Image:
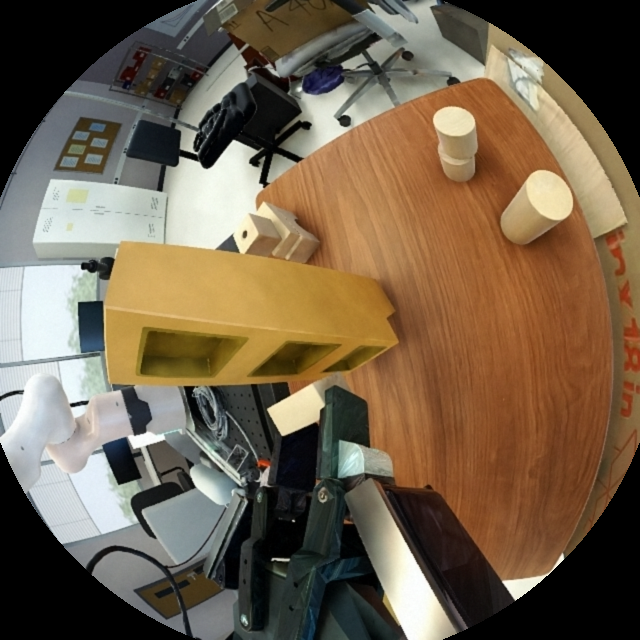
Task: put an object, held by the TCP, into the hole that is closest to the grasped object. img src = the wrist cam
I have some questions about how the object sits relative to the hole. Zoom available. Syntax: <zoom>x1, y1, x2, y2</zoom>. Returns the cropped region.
<zoom>230, 310, 380, 460</zoom>
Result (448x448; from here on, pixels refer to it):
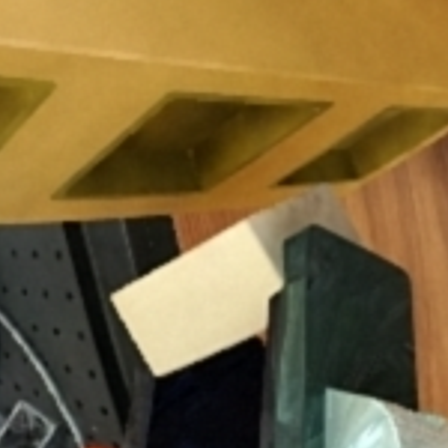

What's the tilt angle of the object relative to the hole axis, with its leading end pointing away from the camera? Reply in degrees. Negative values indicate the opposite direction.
-10

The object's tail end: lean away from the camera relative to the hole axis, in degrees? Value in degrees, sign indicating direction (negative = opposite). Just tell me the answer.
+10

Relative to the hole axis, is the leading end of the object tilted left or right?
left

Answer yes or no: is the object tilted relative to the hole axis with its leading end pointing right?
no

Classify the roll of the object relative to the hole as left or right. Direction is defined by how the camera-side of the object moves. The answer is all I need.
right

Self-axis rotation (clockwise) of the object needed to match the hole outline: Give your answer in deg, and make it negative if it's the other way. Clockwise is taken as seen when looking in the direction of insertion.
-10

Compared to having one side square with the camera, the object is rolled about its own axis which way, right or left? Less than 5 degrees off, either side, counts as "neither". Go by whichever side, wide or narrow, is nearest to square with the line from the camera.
left
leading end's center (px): (220, 238)
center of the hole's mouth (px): (190, 153)
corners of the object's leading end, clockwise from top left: (102, 298), (245, 217), (329, 179), (203, 252)
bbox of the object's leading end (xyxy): [102, 179, 329, 298]
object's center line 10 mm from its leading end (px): (251, 293)
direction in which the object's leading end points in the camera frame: [-0.49, -0.83, 0.26]
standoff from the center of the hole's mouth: 15 mm
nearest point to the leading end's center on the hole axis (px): (220, 237)
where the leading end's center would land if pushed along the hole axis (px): (191, 154)
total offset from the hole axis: 0 mm
